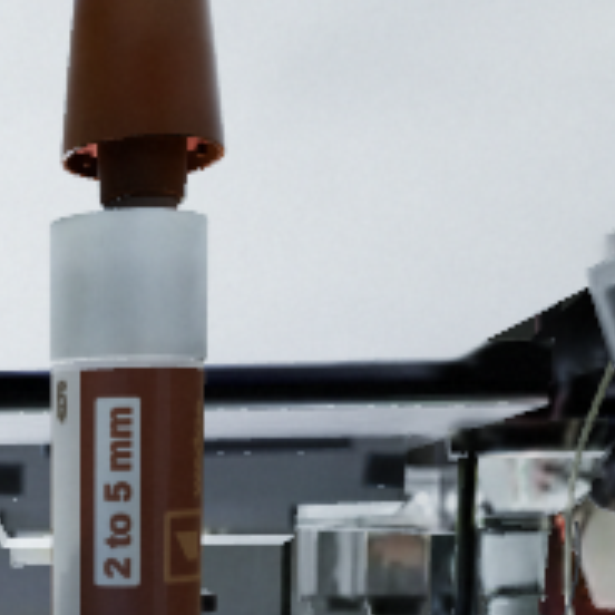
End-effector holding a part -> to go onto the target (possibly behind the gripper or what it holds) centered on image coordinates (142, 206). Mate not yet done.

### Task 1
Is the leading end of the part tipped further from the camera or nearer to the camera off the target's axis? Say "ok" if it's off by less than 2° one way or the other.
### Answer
nearer
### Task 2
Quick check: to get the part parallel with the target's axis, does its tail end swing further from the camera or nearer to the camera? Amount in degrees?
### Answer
5° nearer
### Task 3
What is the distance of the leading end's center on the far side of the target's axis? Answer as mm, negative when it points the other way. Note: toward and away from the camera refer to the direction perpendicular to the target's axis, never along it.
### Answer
-5.7
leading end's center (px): (128,220)
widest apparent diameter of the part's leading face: 159 px
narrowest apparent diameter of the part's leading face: 24 px
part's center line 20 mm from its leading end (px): (127,398)
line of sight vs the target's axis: 76°
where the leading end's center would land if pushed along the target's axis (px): (127,194)
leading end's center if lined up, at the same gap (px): (142,231)
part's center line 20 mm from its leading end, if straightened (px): (129,397)
